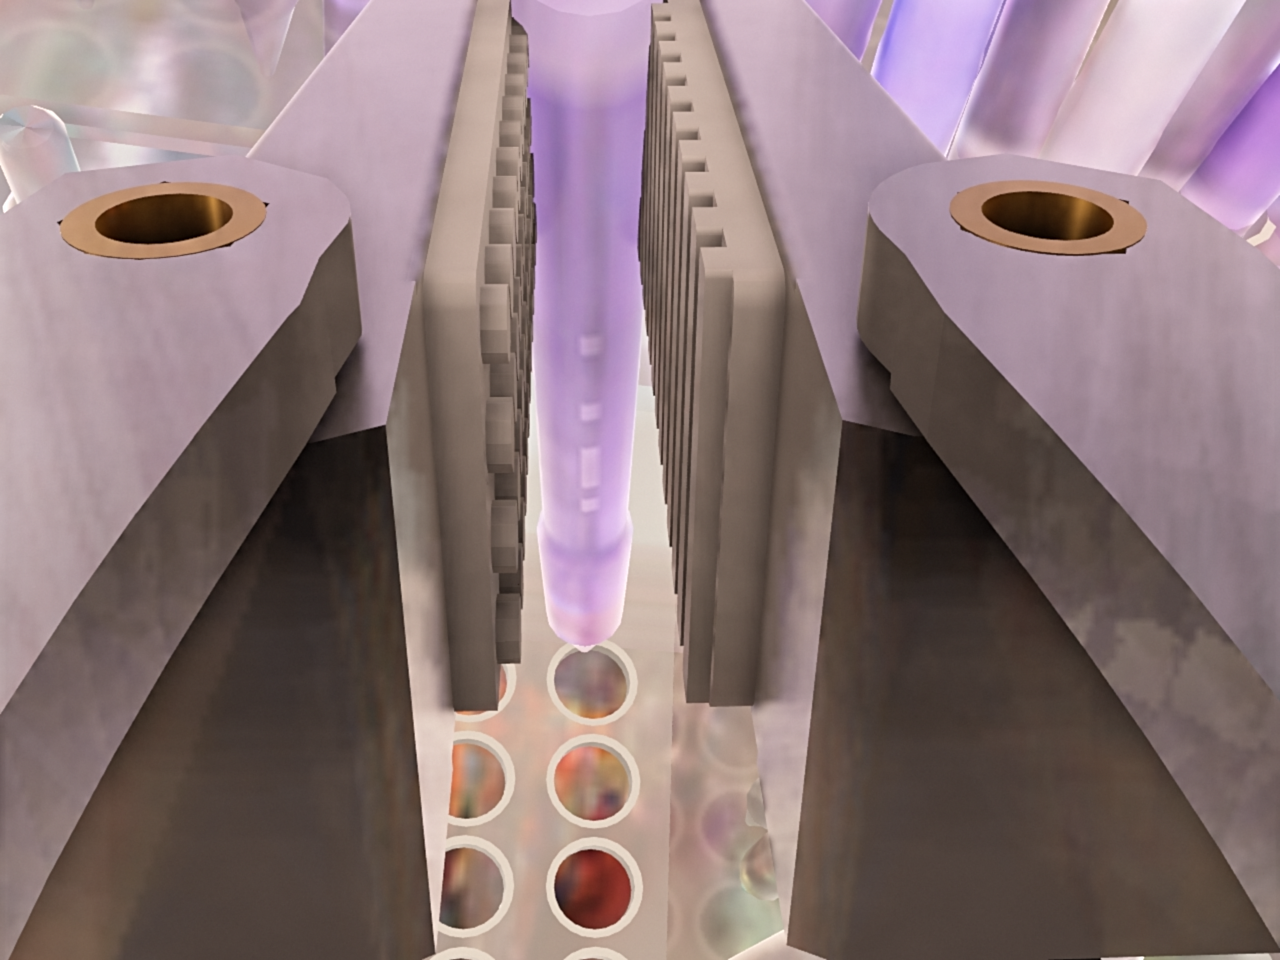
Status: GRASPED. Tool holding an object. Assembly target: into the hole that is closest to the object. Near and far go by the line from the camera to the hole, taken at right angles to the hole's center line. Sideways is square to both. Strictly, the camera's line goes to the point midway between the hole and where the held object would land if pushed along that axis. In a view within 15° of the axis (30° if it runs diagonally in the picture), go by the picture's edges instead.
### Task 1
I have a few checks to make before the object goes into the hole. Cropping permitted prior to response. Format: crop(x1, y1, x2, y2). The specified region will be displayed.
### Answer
crop(450, 550, 660, 760)
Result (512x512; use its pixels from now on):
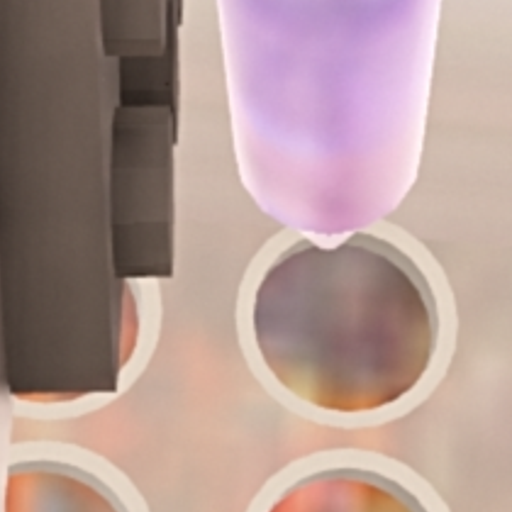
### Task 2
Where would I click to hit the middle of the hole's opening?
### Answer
[347, 318]
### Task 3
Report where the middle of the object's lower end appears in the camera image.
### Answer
[327, 238]
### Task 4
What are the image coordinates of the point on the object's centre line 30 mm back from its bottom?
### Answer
[328, 54]
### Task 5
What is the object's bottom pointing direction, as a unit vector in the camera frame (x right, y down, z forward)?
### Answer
[-0.04, 0.43, 0.90]
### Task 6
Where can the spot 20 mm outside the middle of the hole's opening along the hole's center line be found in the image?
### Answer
[402, 213]
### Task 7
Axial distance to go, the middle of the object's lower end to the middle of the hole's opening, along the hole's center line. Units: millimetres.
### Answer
6.3 mm
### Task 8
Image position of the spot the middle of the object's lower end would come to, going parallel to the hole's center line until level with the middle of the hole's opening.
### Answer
[312, 270]
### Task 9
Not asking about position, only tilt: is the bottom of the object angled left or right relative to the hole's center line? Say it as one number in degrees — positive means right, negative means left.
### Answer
8
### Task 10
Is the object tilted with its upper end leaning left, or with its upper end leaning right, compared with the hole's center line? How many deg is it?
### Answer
Left, 8°
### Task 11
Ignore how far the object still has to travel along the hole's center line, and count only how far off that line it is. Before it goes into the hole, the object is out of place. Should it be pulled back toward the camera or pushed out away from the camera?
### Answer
Pulled back
